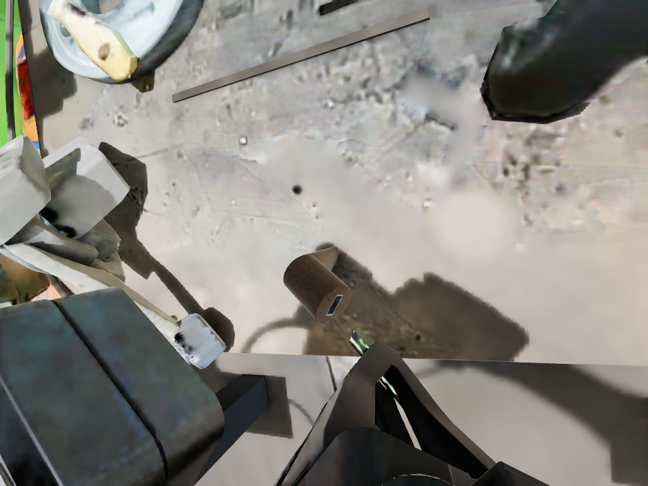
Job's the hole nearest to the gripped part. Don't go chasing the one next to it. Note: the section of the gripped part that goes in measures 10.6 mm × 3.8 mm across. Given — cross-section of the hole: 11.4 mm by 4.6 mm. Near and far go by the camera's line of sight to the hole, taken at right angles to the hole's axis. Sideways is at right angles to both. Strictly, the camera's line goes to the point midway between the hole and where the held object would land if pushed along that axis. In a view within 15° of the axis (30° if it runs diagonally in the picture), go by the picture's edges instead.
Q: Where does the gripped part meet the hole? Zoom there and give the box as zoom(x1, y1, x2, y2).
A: zoom(290, 270, 390, 370)
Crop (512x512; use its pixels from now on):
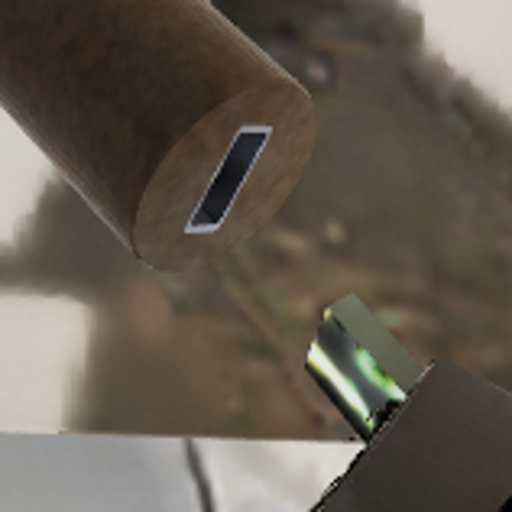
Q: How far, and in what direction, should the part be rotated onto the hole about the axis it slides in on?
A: 26 degrees clockwise
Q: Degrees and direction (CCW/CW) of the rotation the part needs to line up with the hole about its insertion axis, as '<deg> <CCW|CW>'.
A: 26 CW
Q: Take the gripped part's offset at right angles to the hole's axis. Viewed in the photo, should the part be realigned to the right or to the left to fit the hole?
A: Right
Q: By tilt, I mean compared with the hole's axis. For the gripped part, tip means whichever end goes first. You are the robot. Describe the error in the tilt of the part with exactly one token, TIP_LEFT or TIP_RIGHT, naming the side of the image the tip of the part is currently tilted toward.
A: TIP_RIGHT
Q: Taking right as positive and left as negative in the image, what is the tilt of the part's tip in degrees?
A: 4°
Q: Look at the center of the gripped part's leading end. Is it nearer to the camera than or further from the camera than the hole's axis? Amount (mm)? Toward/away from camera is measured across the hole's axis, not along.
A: 1.6 mm further
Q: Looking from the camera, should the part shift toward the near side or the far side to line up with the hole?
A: Near side
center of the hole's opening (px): (228, 179)
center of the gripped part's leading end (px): (327, 329)
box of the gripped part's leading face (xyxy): [301, 290, 354, 367]
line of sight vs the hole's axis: 59°
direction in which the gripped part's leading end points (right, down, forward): [-0.59, -0.58, 0.56]
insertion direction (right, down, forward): [-0.60, -0.49, 0.64]
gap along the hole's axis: 17.8 mm
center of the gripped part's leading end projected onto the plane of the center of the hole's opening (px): (210, 209)
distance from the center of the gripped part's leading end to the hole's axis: 3.7 mm
